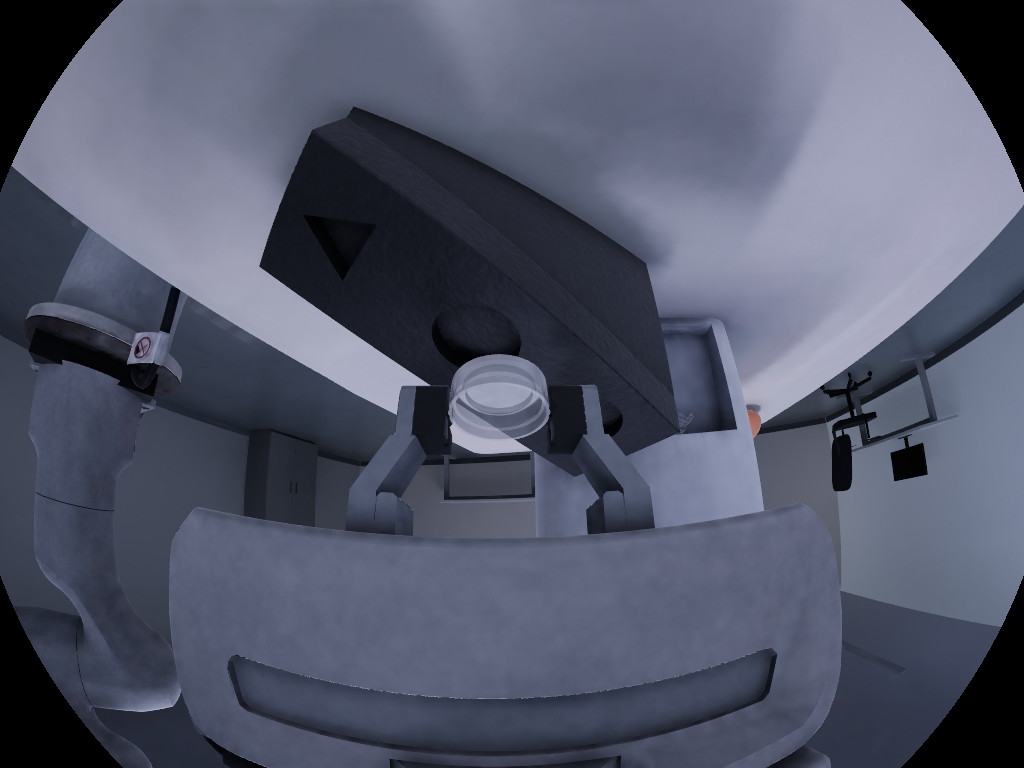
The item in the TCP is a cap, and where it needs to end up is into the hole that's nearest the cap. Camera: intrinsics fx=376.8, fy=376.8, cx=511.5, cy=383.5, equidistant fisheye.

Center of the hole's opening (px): x=475, y=340
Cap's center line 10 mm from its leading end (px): x=499, y=410

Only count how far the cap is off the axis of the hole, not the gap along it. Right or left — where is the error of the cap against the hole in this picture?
Right

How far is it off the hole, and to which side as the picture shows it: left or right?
12.1 mm to the right

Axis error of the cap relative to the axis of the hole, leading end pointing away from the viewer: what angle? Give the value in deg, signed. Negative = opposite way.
-1.5
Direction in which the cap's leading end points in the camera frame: [-0.02, -0.77, 0.63]

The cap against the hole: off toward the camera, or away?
away

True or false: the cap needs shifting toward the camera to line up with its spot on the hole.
True
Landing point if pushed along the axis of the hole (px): x=506, y=354
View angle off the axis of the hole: 42.4 degrees

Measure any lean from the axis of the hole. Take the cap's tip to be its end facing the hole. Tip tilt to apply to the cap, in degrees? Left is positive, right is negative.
-10.5°

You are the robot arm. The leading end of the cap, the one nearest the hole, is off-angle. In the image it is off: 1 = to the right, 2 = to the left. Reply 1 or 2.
2
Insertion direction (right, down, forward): [0.15, -0.72, 0.68]
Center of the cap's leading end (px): x=499, y=385
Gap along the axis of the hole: 15.7 mm
